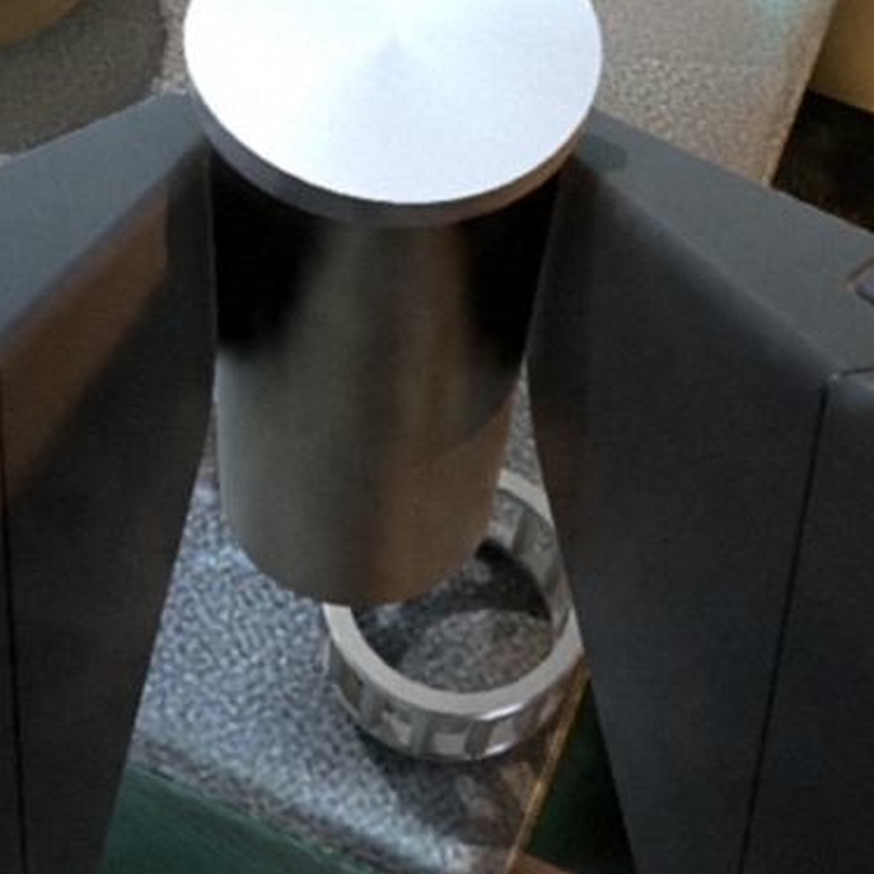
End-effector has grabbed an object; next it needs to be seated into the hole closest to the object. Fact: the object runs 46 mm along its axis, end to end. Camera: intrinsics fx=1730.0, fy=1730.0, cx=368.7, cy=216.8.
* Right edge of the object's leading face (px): [492, 509]
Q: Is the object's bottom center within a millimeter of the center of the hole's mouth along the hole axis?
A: No
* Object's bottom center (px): [357, 485]
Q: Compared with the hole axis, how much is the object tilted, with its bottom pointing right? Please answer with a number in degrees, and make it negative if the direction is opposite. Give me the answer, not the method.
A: 1
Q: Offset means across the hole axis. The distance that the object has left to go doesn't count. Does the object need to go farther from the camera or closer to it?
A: Farther from the camera, by 7 mm.
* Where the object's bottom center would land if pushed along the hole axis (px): [340, 638]
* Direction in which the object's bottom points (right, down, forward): [-0.05, 0.63, 0.78]
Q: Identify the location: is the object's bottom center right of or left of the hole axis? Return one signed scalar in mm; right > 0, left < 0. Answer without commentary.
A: -9
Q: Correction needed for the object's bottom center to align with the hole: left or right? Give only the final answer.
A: Right
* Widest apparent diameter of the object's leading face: 274 px
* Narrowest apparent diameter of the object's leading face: 238 px
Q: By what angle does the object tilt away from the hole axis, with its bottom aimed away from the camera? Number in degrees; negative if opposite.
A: -5
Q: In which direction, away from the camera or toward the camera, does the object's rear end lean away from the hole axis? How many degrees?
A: Away, 5 deg
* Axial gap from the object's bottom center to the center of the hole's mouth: 31 mm
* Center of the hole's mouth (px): [459, 581]
